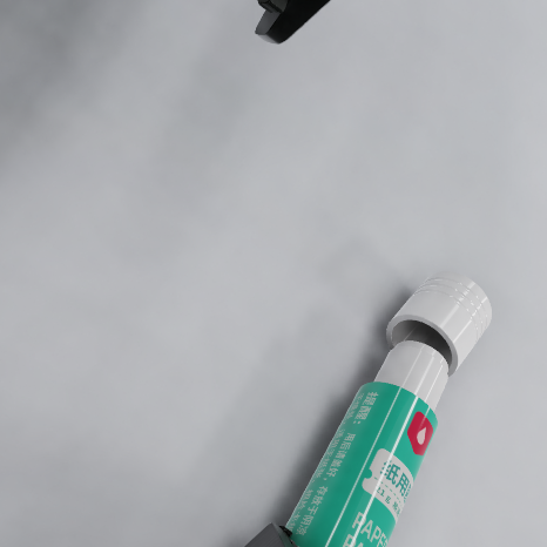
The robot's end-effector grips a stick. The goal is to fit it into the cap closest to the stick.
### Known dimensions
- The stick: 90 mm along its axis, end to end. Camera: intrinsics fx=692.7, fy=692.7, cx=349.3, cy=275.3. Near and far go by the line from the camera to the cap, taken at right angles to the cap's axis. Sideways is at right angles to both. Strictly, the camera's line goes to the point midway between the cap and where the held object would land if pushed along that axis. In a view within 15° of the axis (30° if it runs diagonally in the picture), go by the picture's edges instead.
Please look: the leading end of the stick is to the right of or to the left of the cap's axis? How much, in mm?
2.3 mm right
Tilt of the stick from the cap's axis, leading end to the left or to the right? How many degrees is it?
10° left
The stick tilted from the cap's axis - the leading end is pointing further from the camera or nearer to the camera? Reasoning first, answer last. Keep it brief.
If it were straight, the stick would be seen about 50° from end-on
It's seen about 56° from end-on
Its back end leans 56 - 50 = 6° further from the camera, so its leading end points nearer to the camera
=> nearer
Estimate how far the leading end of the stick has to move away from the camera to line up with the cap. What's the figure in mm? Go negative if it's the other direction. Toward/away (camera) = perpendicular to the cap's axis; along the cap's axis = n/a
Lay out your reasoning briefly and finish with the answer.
Leading end at [421, 360], cap at [421, 347]
Gap along the axis ≈ 3.5 mm
Pushed straight in, it lands at [426, 353]
Its miss has a component of 0.9 px further from the camera
Scale that way ≈ 2.11 px/mm
Offset = 0.9 / 2.11 = 0.4 mm
=> -0.4
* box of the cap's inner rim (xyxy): [391, 320, 451, 374]
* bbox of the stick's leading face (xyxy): [394, 340, 448, 379]
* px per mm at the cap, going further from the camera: 2.1
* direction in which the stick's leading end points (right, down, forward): [0.42, -0.67, 0.61]
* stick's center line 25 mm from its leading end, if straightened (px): [379, 414]
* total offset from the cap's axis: 2.3 mm
